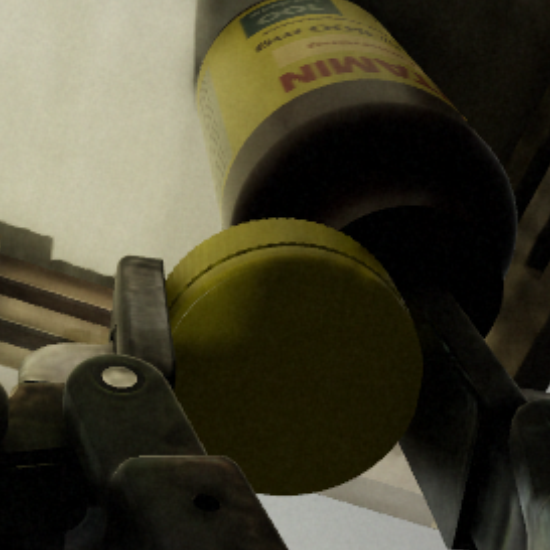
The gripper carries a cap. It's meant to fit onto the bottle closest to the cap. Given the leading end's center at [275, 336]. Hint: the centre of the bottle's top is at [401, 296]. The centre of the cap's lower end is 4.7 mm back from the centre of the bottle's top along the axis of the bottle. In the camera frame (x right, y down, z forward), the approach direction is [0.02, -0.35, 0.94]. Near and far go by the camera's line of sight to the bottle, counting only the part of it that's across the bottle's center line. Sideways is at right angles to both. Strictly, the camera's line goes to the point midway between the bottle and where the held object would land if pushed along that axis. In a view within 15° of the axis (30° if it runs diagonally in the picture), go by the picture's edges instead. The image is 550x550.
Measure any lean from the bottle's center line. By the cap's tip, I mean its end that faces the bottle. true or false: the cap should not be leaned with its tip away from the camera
true
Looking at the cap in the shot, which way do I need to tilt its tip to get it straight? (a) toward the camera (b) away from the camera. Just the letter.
a
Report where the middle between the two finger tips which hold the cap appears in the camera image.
[272, 329]
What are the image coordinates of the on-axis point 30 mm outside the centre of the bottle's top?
[457, 407]
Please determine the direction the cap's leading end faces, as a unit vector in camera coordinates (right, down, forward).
[0.02, -0.28, 0.96]
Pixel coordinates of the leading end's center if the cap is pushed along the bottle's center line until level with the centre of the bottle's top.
[271, 321]
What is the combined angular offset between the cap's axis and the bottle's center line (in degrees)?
5°
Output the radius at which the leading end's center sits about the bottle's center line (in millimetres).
21 mm
